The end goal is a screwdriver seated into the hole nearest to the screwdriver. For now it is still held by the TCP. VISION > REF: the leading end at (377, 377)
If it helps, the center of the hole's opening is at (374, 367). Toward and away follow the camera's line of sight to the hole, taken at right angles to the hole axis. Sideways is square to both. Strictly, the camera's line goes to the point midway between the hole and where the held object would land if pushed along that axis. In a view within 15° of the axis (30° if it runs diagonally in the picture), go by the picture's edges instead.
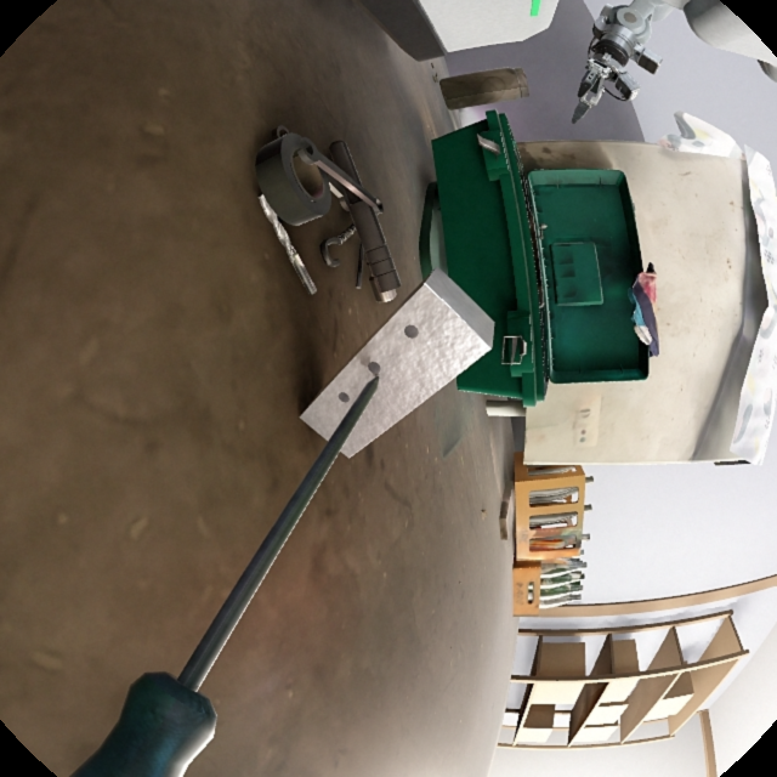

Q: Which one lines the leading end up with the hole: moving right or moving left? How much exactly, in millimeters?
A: 4.0 mm left
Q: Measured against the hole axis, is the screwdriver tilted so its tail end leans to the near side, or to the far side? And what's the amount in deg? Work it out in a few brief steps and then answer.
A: If it were straight, the screwdriver would be seen about 38° from end-on
It's seen about 38° from end-on
Its tail end leans 38 - 38 = 0°
=> 0°
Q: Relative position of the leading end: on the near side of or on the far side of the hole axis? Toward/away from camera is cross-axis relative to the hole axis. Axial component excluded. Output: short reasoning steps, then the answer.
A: Leading end at (377, 377), hole at (374, 367)
Gap along the axis ≈ 0.3 mm
Pushed straight in, it lands at (377, 377)
Its miss has a component of 6.4 px to the far side
Scale that way ≈ 1.64 px/mm
Offset = 6.4 / 1.64 = 3.9 mm
=> Far side
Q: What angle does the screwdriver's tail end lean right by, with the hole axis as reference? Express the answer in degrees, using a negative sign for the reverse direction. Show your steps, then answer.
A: Leading end at (377, 377)
50 mm back along its center line: (334, 445)
If it were straight, that would be at (335, 445)
The difference has a component of 1.3 px left
At about 2.6 px/mm, that's 1.3 / 2.6 = 0.5 mm
Its tail end leans asin(0.5 / 50) = 1° that way, so its leading end points right
=> -1
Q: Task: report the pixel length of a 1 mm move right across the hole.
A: 2.1
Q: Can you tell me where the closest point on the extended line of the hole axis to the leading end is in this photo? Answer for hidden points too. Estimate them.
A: (374, 367)
